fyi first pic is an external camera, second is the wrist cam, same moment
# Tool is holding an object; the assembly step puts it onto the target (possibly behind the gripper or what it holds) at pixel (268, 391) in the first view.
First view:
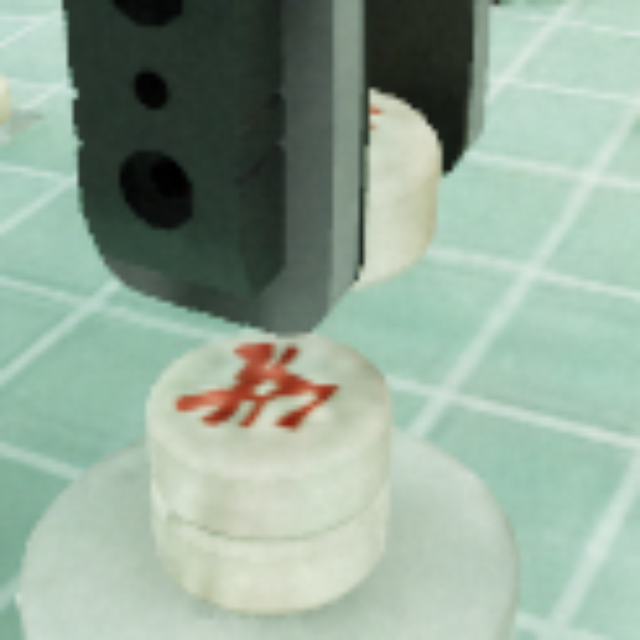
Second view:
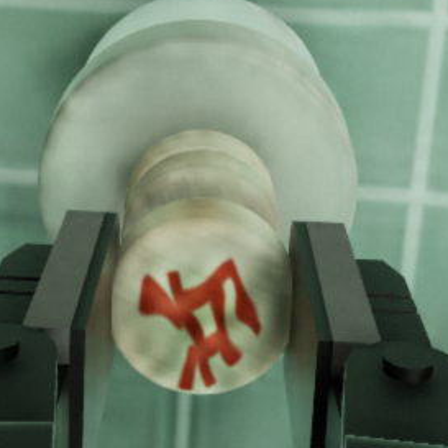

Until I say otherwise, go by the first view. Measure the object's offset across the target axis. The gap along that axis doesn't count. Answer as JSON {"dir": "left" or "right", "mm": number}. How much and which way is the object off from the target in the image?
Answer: {"dir": "right", "mm": 3.8}

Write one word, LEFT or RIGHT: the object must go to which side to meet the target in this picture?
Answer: LEFT

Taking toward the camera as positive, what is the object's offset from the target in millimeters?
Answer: 2.4 mm

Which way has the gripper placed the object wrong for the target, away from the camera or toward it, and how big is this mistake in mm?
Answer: Toward the camera, 2.4 mm.

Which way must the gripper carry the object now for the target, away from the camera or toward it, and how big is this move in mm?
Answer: Away from the camera, 2.4 mm.

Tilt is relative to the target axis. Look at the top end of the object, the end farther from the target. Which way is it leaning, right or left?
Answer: Right

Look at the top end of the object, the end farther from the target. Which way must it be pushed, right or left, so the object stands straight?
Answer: Left

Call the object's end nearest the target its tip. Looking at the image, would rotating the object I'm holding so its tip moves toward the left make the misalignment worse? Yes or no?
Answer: Yes
